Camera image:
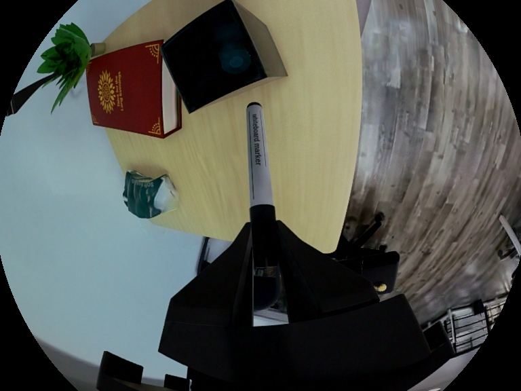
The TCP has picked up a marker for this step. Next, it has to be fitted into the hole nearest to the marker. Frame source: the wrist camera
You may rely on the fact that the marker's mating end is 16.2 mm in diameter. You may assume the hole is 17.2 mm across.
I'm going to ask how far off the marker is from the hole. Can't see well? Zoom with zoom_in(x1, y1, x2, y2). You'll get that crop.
zoom_in(170, 20, 330, 180)
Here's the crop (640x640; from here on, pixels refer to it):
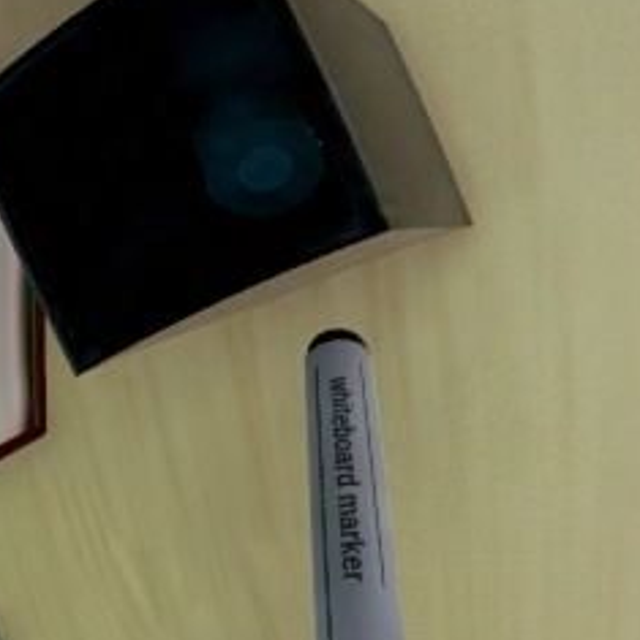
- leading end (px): [337, 349]
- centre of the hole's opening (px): [265, 169]
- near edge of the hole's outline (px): [256, 148]
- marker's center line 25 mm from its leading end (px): [342, 417]
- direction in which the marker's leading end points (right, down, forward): [-0.07, -0.91, 0.40]
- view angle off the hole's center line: 29°
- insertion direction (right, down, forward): [-0.27, -0.91, 0.32]
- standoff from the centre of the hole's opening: 87 mm
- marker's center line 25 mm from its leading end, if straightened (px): [365, 419]
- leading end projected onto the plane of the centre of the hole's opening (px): [268, 185]
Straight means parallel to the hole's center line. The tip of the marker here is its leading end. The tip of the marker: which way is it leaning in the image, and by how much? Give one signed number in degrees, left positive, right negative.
-10°
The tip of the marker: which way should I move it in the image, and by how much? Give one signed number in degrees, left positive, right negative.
10°
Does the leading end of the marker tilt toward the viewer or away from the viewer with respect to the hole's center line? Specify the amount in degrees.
7° away
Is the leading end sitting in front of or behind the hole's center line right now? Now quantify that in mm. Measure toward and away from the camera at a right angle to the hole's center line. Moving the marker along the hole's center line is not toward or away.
6 mm behind
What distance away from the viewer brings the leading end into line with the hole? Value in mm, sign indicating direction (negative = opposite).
-6
